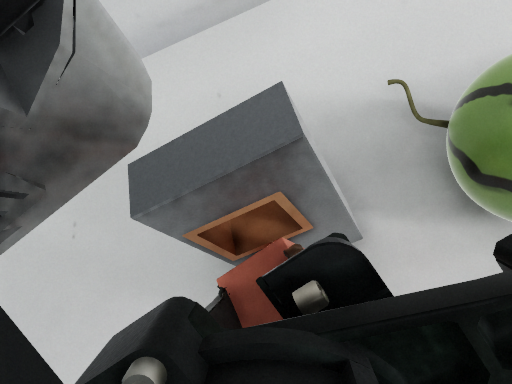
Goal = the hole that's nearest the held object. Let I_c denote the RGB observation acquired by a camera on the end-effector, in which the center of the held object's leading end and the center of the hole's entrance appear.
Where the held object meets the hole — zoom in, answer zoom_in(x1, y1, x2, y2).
zoom_in(140, 140, 340, 340)
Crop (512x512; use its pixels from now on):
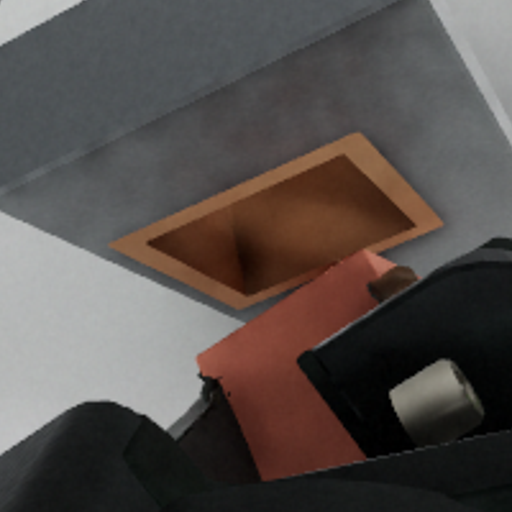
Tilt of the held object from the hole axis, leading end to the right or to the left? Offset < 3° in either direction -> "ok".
left
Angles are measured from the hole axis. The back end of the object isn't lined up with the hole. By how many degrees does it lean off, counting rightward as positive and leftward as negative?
+12°
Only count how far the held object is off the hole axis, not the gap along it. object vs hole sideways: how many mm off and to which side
0.9 mm, right
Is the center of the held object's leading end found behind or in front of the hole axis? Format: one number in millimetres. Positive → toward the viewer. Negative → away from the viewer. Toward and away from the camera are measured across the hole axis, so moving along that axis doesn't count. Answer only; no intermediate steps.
-14.3
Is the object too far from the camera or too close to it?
Too far from the camera, by 14.3 mm.
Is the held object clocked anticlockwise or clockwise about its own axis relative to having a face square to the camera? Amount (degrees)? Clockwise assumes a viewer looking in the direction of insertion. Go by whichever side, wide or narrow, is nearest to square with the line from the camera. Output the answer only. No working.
anticlockwise, 17°
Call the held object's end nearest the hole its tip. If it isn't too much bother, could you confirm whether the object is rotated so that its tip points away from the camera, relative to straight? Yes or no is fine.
No
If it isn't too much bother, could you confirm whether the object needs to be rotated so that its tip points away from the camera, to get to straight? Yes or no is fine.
Yes
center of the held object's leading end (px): (315, 313)
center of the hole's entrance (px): (289, 234)
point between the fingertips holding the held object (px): (334, 364)
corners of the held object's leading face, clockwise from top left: (192, 356), (362, 246), (421, 275), (278, 366)
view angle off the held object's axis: 74°
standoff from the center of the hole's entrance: 9.9 mm
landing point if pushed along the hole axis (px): (302, 263)
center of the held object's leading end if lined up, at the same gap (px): (303, 286)
